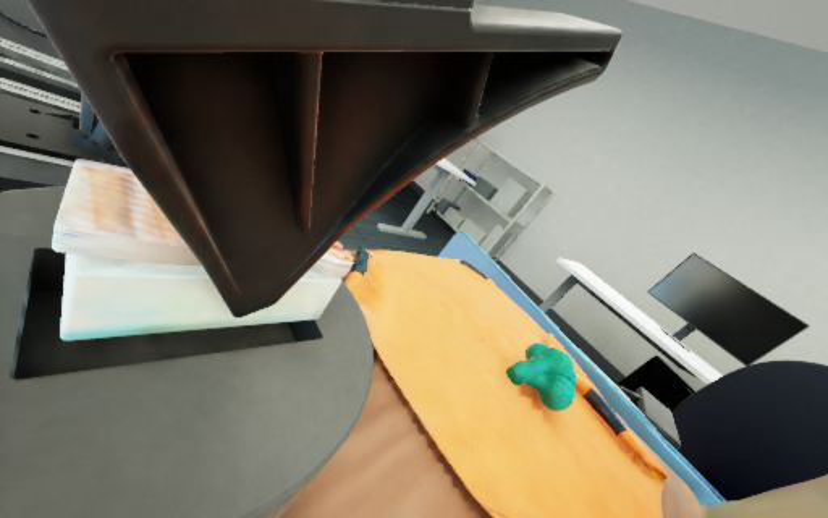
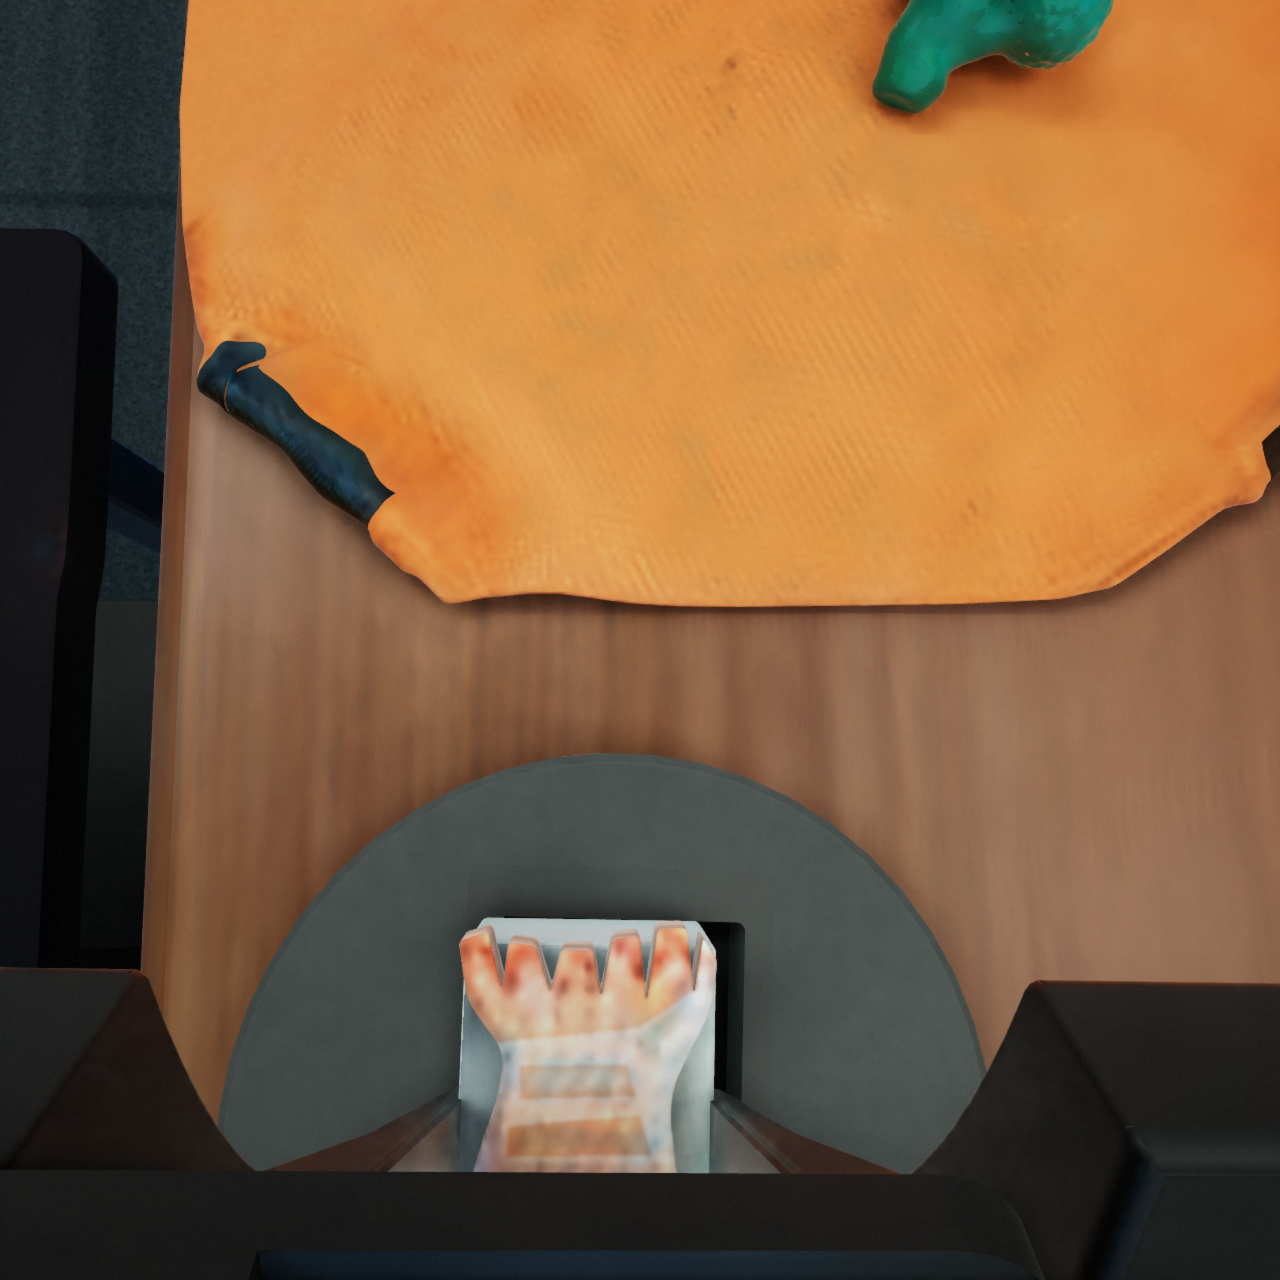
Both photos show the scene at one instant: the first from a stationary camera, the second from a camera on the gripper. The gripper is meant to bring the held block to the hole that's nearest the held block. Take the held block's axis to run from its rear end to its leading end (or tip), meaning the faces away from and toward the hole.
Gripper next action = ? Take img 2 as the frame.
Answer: Shift the held block 4 mm to the right and 3 mm further from the camera. Then guide it straight in.
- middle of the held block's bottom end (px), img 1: (213, 288)
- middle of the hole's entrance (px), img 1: (203, 300)
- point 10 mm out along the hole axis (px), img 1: (213, 278)
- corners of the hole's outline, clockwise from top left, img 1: (34, 247), (288, 265), (324, 338), (8, 381)
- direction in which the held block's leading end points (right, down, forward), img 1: [-0.54, 0.75, 0.37]
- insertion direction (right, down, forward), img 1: [-0.55, 0.75, 0.37]
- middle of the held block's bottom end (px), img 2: (585, 1129)
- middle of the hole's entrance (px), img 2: (613, 1146)
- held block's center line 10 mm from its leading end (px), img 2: (584, 1154)
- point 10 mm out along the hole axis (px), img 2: (615, 1172)
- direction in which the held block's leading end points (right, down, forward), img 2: [-0.05, 0.11, 0.99]
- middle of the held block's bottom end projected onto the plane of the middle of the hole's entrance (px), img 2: (585, 1126)
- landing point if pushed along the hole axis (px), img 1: (211, 290)
